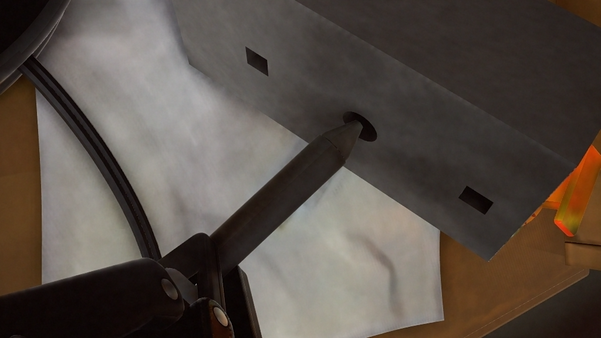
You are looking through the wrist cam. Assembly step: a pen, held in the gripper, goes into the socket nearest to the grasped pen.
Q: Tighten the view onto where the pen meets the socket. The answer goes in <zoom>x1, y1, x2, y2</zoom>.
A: <zoom>240, 30, 430, 220</zoom>
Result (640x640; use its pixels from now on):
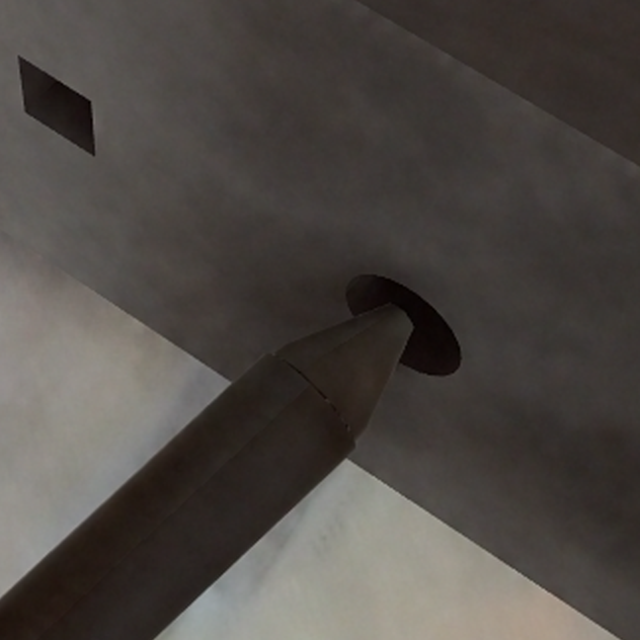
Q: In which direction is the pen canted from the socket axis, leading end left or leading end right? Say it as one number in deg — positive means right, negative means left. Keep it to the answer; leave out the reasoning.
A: 7
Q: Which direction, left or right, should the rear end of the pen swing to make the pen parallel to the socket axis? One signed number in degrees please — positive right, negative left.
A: 7
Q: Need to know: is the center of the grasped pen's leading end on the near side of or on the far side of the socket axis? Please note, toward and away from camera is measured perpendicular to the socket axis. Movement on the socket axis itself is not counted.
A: near side
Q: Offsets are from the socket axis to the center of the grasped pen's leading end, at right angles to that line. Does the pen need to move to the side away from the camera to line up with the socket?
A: Yes
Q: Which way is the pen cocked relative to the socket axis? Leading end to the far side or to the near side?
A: near side
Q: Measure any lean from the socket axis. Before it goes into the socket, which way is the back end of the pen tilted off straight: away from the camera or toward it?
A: The back end is tilted 13° away from the camera.
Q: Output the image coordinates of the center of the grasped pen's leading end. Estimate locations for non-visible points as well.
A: [405, 312]
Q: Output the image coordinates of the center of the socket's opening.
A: [402, 326]
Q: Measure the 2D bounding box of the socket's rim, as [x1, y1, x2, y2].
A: [345, 274, 461, 376]
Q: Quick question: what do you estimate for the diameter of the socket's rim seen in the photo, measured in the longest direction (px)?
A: 140 px
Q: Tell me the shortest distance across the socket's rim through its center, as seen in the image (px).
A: 66 px
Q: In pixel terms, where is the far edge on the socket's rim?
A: [382, 350]
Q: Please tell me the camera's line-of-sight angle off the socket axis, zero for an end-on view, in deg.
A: 62 degrees
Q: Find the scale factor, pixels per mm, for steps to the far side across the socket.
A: 5.0
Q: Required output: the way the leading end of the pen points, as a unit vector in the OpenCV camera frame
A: [0.72, -0.67, 0.14]
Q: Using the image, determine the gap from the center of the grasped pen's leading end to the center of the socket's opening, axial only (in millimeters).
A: 1.5 mm
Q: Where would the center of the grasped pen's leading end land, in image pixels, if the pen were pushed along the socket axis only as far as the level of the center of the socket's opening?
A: [414, 301]
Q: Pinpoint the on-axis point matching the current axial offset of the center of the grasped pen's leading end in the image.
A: [393, 337]
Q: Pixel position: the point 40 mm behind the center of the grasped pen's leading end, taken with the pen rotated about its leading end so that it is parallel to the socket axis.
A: [138, 633]
